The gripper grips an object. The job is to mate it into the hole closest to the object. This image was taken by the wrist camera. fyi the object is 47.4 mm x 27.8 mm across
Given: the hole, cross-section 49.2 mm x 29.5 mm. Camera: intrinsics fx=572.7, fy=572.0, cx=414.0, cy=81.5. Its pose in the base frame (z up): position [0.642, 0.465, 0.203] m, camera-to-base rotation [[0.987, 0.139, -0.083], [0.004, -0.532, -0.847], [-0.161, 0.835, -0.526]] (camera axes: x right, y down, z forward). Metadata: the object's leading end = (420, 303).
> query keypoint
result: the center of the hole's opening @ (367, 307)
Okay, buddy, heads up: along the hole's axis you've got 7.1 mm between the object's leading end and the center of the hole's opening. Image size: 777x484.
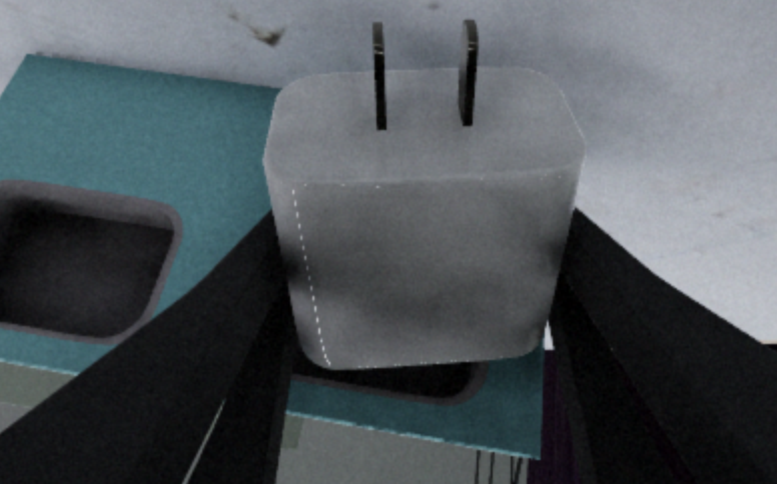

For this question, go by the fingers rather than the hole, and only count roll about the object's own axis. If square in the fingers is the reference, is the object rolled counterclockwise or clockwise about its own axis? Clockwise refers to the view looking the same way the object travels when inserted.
counterclockwise

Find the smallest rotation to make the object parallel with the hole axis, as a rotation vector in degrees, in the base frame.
[23, 0, -4]

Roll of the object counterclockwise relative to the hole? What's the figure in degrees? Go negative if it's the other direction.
13

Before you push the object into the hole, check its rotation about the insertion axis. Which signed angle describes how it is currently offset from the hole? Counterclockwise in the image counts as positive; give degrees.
+13°

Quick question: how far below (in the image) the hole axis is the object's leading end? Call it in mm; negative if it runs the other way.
1

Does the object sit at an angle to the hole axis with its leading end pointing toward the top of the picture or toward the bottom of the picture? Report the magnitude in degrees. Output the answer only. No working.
23° down

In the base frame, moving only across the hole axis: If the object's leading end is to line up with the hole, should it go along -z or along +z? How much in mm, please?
1 mm +z

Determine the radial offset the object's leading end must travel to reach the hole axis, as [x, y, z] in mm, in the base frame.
[-11.2, 0.0, 1.3]

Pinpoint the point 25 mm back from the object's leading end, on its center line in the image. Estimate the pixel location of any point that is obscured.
(421, 219)

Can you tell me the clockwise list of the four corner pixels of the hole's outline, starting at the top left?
(276, 223), (488, 257), (475, 405), (235, 363)

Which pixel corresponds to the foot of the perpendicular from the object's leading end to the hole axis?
(365, 300)

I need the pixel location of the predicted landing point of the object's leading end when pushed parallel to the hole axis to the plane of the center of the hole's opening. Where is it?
(420, 310)

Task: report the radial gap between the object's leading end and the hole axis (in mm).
11

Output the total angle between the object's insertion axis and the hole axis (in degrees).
23
